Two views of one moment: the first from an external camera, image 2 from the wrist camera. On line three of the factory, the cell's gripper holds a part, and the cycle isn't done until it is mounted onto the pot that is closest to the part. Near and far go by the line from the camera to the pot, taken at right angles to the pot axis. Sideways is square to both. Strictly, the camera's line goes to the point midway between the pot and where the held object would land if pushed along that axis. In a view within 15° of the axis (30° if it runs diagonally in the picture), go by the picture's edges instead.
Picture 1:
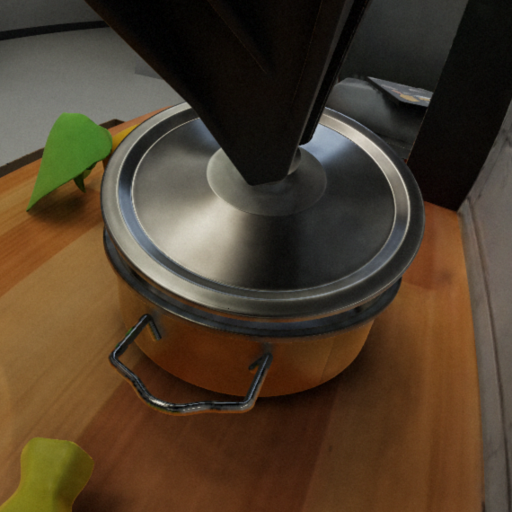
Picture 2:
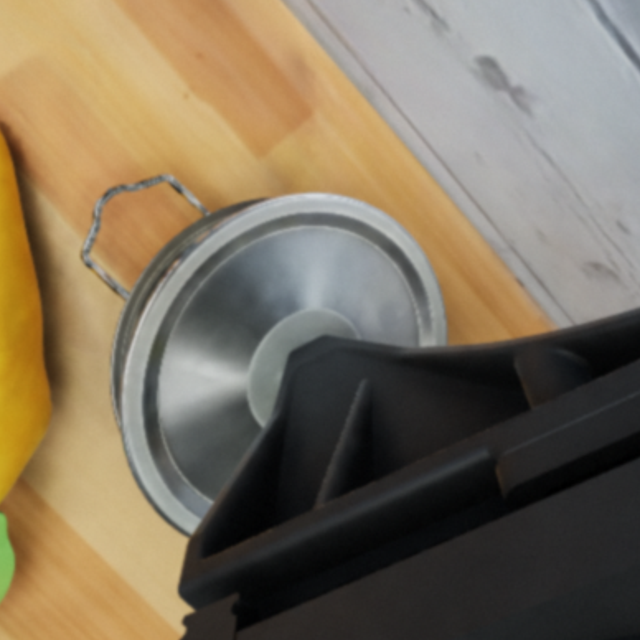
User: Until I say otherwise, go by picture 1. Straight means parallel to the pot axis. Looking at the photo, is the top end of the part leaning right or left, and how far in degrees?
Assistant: Left, 2.1°
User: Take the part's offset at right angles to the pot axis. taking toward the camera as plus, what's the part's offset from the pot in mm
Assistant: +1.6 mm
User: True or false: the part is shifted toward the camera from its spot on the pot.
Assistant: True
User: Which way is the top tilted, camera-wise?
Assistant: Toward the camera.
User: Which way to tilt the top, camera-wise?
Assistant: Away from the camera.
